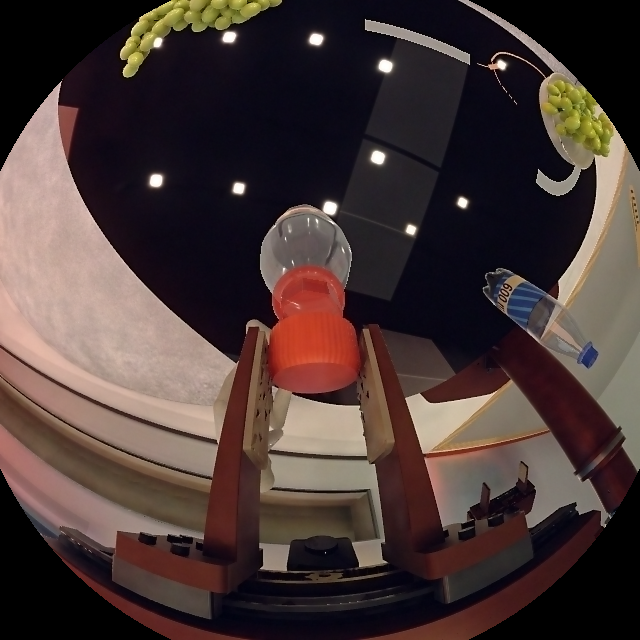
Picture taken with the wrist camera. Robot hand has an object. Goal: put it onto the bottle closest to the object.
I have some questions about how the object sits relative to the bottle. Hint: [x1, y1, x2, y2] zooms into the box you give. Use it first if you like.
[240, 240, 410, 410]
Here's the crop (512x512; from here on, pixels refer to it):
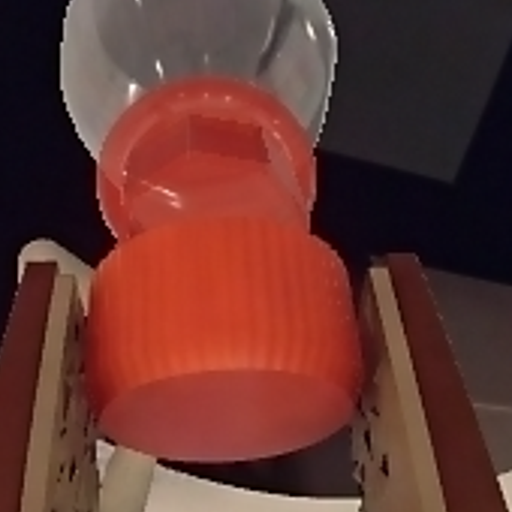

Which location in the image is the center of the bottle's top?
(211, 241)

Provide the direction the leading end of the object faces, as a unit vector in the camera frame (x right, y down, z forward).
[-0.07, -0.81, 0.58]

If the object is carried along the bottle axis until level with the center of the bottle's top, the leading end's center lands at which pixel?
(216, 260)

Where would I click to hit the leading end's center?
(219, 295)

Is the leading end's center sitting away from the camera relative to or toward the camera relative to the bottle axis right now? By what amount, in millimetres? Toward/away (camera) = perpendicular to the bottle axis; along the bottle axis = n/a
Away, 3 mm

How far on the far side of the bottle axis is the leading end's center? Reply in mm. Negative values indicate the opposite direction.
3

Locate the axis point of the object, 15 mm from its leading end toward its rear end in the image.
(226, 414)

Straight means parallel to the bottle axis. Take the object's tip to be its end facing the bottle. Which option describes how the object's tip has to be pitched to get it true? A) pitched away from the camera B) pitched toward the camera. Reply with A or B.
A

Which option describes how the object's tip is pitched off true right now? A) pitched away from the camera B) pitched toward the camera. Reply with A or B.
B
